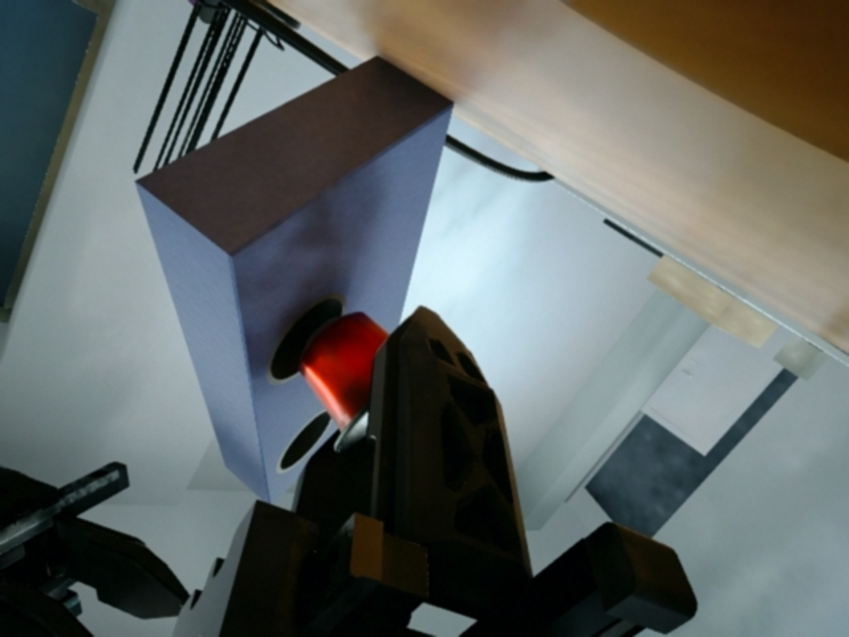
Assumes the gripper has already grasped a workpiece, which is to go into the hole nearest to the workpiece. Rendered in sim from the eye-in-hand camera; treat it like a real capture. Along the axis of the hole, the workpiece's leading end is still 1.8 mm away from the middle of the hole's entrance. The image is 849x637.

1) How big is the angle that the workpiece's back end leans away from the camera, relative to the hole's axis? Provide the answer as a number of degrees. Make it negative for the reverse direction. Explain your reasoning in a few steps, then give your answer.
If it were straight, the workpiece would be seen about 69° from end-on
It's seen about 72° from end-on
Its back end leans 72 - 69 = 3° away from the camera, so its leading end points towards the camera
Answer: 3

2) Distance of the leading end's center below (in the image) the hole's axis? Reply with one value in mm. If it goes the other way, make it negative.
-3.9

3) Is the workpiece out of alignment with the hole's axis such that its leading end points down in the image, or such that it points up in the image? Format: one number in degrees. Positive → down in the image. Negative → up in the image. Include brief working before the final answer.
Leading end at (322, 332)
10 mm back along its center line: (346, 357)
If it were straight, that would be at (349, 353)
The difference has a component of 5.1 px down in the image
At about 3.71 px/mm, that's 5.1 / 3.71 = 1.4 mm
Its back end leans asin(1.4 / 10) = 8° that way, so its leading end points up in the image
Answer: -8
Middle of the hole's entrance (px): (308, 339)
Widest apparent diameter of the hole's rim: 102 px
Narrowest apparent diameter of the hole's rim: 37 px
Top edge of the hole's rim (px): (340, 300)
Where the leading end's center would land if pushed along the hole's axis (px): (317, 328)
